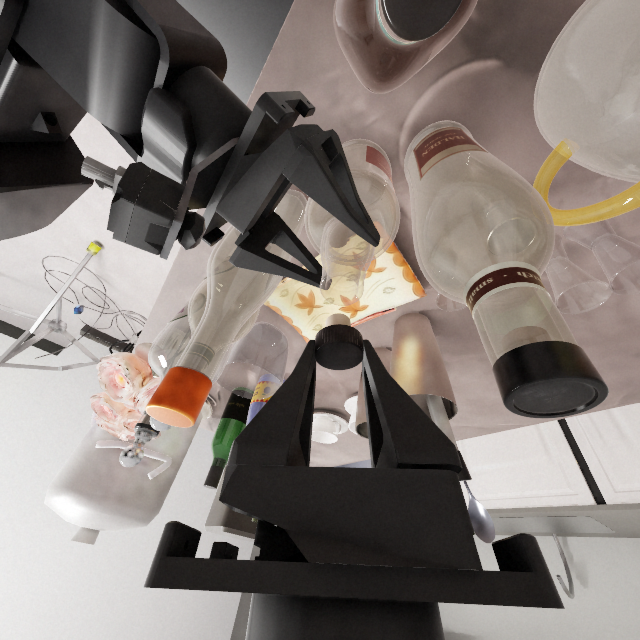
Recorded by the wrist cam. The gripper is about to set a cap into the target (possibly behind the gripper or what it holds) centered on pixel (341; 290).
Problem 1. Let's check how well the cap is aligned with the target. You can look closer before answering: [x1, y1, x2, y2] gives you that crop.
[270, 260, 380, 370]
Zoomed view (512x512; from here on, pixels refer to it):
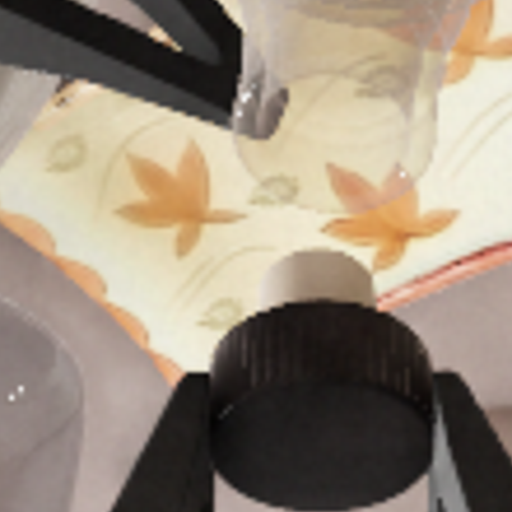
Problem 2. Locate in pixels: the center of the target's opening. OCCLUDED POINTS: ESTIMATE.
(331, 141)
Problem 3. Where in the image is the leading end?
(317, 284)
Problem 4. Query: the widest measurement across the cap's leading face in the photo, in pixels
115
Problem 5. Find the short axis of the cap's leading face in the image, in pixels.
77
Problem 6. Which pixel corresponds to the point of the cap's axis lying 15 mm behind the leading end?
(319, 371)
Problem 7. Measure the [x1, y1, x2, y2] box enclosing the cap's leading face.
[259, 244, 374, 321]
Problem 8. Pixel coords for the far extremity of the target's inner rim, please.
(323, 198)
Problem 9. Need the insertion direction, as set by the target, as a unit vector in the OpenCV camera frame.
[0.15, -0.71, 0.68]
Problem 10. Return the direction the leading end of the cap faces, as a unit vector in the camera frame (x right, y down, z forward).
[0.03, -0.73, 0.68]
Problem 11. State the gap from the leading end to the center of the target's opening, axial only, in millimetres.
26.4
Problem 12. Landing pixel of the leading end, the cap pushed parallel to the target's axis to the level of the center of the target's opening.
(335, 156)
